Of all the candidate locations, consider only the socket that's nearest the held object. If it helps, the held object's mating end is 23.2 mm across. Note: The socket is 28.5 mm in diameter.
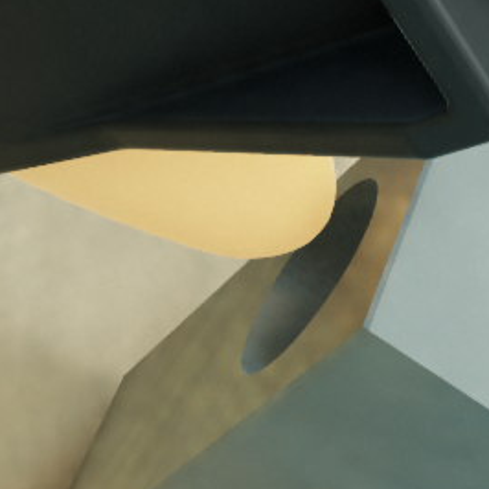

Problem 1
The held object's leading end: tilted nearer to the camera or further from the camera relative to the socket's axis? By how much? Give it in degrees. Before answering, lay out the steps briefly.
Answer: If it were straight, the held object would be seen about 77° from end-on
It's seen about 77° from end-on
Its rear end leans 77 - 77 = 0°
Answer: 0°
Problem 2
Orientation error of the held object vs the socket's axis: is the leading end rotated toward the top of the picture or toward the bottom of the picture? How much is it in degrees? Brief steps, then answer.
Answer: Leading end at (320, 228)
10 mm back along its center line: (254, 177)
If it were straight, that would be at (251, 181)
The difference has a component of 5.1 px toward the top of the picture
At about 8.4 px/mm, that's 5.1 / 8.4 = 0.6 mm
Its rear end leans asin(0.6 / 10) = 3° that way, so its leading end points toward the bottom of the picture
Answer: 3° down
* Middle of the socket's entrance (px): (308, 275)
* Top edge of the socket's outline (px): (372, 178)
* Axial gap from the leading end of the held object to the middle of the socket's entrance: 2.2 mm
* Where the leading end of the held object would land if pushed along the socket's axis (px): (335, 238)
